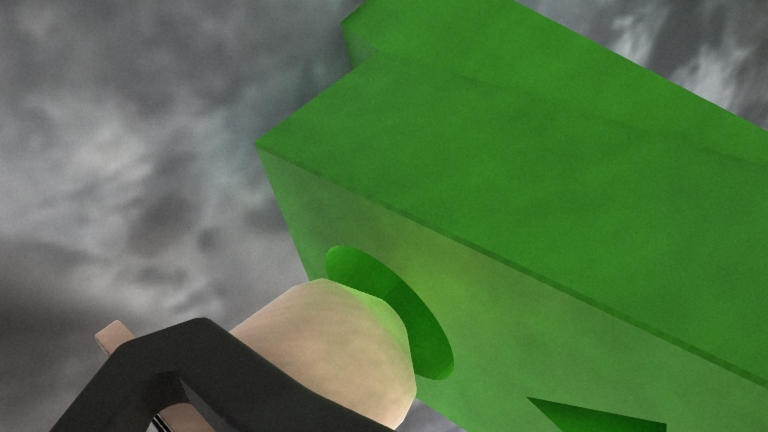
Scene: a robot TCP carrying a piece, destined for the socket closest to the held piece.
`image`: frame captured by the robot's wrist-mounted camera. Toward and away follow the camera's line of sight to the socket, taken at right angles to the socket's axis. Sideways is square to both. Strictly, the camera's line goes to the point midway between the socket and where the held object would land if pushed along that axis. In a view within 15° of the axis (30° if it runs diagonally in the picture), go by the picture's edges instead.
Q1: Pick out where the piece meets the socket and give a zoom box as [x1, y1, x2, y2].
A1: [220, 112, 540, 432]
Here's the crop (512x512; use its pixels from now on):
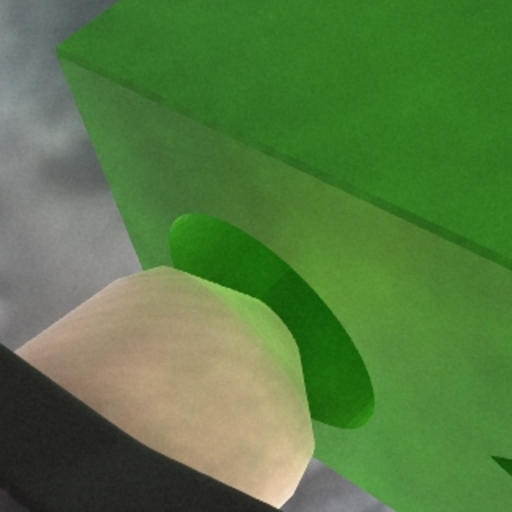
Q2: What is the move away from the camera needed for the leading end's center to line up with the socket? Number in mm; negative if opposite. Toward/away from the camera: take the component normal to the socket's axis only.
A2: 3.8
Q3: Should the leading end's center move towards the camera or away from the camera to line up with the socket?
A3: away
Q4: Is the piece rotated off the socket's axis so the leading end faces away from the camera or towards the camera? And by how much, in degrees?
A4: towards, 3 degrees
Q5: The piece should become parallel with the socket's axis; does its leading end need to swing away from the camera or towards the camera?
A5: away
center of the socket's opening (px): [266, 323]
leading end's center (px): [271, 329]
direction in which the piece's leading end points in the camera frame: [0.73, -0.56, 0.40]
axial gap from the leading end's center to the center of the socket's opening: 1.6 mm
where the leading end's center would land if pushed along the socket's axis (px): [280, 320]
